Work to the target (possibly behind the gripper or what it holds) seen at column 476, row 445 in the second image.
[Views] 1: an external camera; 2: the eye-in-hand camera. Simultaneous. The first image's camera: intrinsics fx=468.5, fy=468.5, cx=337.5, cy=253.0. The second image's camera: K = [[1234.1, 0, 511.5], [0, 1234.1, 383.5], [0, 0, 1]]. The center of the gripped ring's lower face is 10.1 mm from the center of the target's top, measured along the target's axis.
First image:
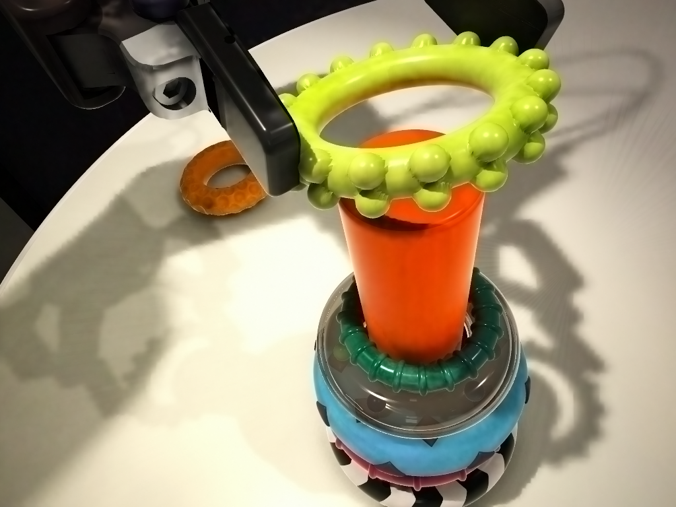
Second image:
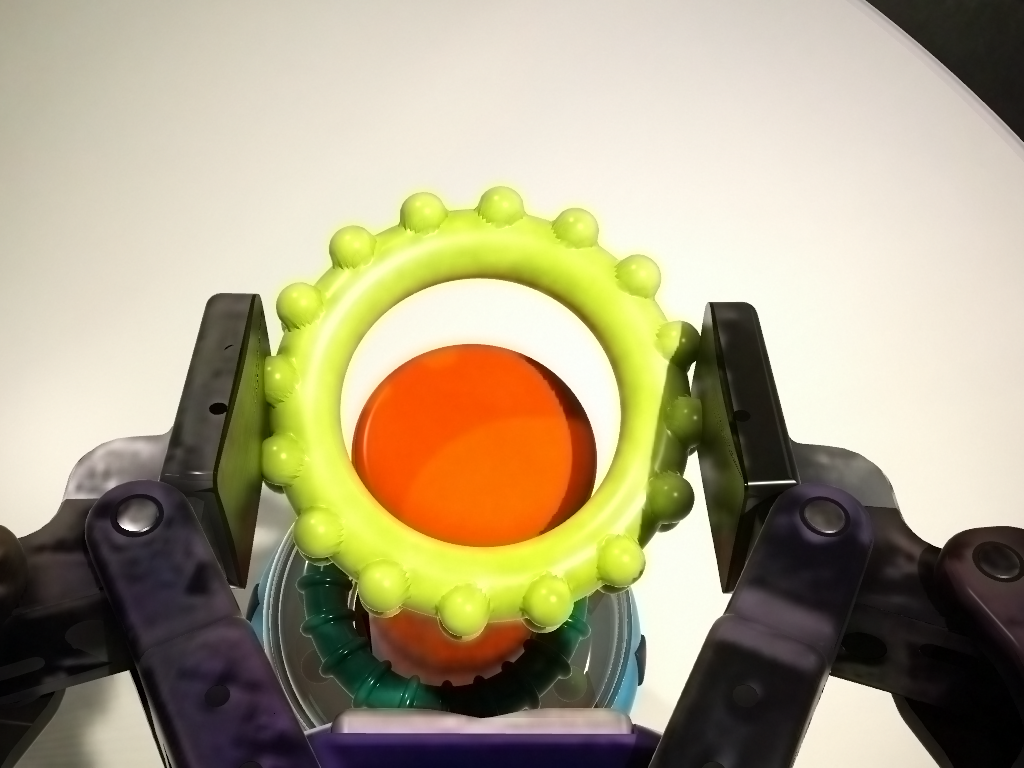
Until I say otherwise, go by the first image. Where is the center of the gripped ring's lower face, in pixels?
(406, 140)

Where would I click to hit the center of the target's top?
(408, 170)

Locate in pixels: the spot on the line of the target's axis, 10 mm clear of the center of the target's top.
(407, 140)

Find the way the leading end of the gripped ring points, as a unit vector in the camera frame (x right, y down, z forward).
[0.22, 0.74, 0.64]

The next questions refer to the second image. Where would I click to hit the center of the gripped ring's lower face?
(480, 420)

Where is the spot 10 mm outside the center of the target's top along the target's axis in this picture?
(480, 419)

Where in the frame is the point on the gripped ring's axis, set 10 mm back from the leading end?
(482, 404)

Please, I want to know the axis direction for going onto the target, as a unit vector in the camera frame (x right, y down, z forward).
[-0.09, 0.44, 0.89]

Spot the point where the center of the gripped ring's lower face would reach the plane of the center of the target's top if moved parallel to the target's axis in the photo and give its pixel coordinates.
(476, 446)

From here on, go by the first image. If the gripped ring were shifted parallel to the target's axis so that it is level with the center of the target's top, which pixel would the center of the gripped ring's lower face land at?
(407, 170)

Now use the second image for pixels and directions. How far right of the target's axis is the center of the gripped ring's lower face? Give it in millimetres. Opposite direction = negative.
0.1

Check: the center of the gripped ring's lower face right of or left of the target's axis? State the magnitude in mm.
0.1 mm right

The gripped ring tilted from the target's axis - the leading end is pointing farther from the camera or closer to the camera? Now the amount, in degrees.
12° farther

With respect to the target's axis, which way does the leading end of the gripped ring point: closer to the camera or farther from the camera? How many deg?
12° farther
